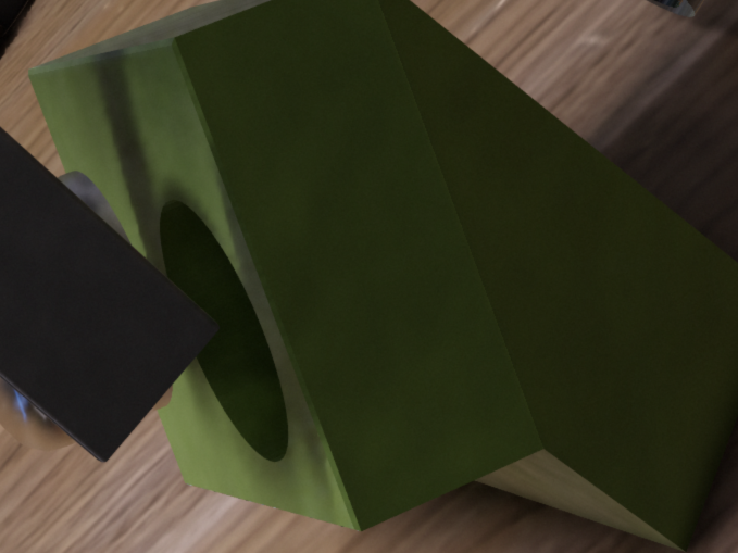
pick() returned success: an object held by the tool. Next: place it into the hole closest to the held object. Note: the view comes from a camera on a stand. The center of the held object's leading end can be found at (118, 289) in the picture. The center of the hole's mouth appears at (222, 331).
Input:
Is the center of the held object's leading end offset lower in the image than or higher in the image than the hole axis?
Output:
Higher

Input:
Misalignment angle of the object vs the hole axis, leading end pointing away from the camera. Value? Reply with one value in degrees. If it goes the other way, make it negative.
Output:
0

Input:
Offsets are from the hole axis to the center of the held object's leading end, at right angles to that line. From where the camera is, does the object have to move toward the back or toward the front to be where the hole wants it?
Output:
back

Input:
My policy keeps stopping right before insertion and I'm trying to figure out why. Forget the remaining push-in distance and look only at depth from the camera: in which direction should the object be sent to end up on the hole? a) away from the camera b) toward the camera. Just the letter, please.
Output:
a
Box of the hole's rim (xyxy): [159, 199, 287, 461]
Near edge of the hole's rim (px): (258, 318)
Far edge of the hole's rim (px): (190, 343)
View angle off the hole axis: 75°
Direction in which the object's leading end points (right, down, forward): [0.87, -0.35, 0.33]
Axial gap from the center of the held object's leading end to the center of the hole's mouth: 11.4 mm
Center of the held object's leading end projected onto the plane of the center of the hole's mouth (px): (195, 257)
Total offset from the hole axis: 10.8 mm
